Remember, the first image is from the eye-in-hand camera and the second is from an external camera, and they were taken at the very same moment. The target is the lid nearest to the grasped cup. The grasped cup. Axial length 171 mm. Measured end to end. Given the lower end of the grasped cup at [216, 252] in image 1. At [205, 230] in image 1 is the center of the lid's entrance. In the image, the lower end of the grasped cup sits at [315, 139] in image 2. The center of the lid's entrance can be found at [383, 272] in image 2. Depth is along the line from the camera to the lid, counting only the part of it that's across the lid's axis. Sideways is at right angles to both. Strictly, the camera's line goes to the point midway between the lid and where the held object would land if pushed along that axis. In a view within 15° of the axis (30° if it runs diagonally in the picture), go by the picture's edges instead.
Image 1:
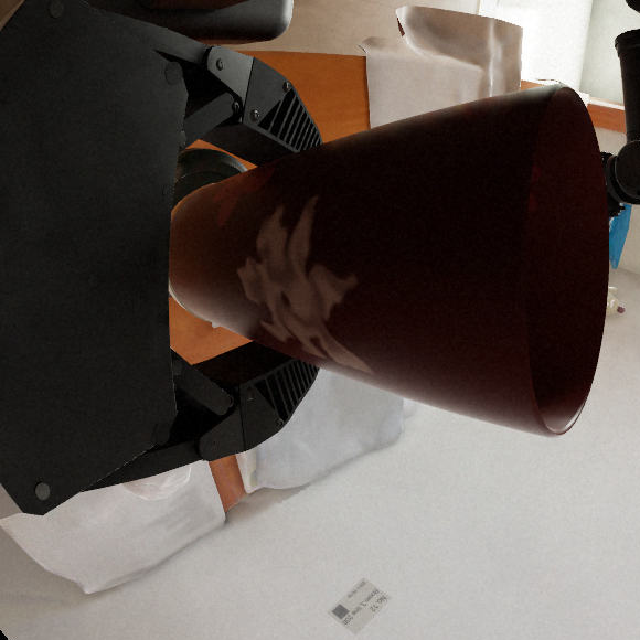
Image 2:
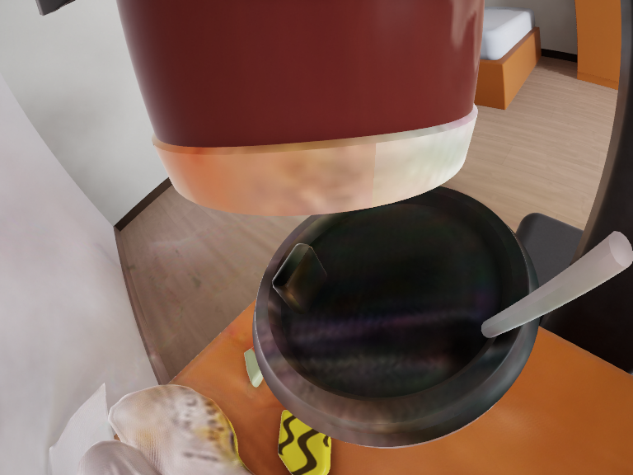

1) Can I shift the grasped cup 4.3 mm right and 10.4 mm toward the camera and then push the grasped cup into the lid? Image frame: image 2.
No. Tilt the grasped cup's tail end 16° left and 5° toward the camera, pivoting on its leading end. Then make that move, and guide it straight in.
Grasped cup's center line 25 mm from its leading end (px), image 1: [241, 253]
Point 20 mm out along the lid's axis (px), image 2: [367, 221]
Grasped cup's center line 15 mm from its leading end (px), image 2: [309, 72]
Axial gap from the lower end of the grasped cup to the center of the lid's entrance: 38.9 mm
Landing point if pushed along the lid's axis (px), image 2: [360, 251]
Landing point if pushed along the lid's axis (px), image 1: [188, 231]
